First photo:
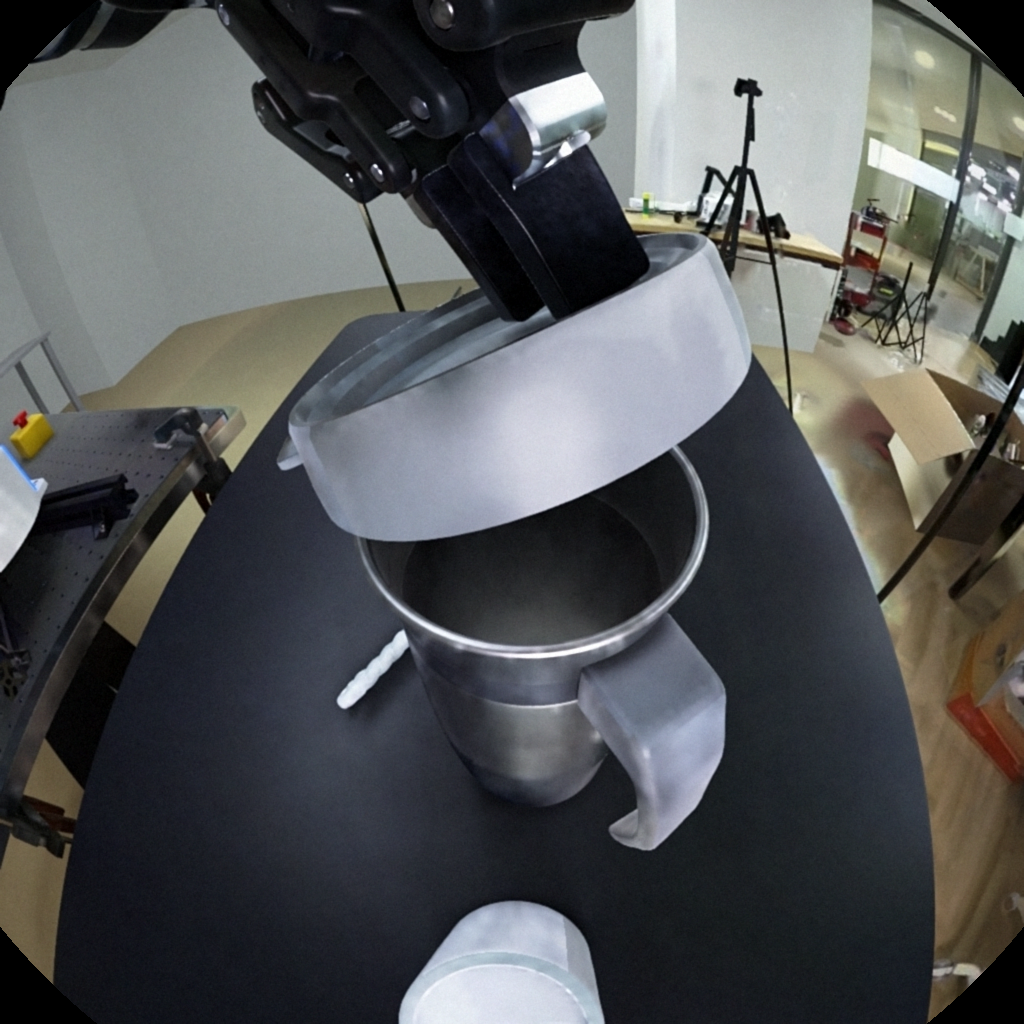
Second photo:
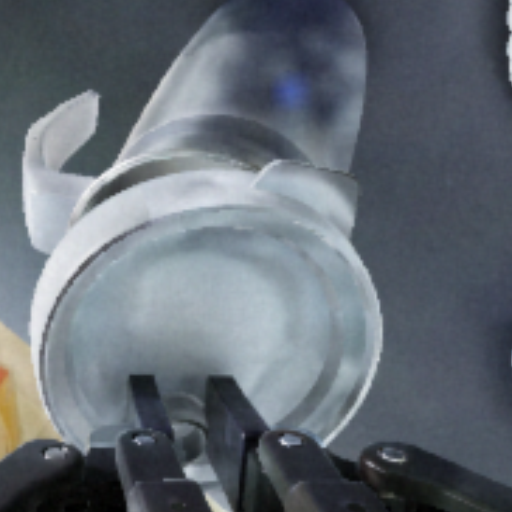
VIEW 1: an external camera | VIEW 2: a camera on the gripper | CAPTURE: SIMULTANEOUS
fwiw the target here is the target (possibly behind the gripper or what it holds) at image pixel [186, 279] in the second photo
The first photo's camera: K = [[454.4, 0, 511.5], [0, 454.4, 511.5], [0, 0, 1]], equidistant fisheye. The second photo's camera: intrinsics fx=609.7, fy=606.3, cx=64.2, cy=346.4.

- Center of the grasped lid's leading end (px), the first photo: [521, 390]
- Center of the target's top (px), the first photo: [528, 485]
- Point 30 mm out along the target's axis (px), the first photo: [524, 370]
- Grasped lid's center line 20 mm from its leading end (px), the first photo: [482, 304]
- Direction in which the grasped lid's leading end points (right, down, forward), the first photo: [0.39, 0.75, 0.53]
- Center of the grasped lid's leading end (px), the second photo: [193, 331]
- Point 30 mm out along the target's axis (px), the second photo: [162, 336]
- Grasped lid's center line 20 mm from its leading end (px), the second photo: [207, 367]
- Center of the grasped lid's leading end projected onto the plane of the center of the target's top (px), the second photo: [207, 292]
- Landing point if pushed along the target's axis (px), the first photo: [524, 462]

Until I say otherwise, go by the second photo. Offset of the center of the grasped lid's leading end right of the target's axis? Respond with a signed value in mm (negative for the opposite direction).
7

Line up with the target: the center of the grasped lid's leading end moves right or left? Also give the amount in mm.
Left, 7 mm

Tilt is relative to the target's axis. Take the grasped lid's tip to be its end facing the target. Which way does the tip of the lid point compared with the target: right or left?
Left

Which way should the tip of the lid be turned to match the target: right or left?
Right

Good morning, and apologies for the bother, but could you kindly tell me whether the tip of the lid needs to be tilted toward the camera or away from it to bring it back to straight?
Toward

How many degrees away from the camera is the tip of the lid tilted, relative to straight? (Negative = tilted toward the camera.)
15°

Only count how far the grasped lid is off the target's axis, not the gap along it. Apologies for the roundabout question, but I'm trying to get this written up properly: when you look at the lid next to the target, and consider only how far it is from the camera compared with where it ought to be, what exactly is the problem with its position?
It's too far from the camera

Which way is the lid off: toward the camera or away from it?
Away from the camera, 2 mm.
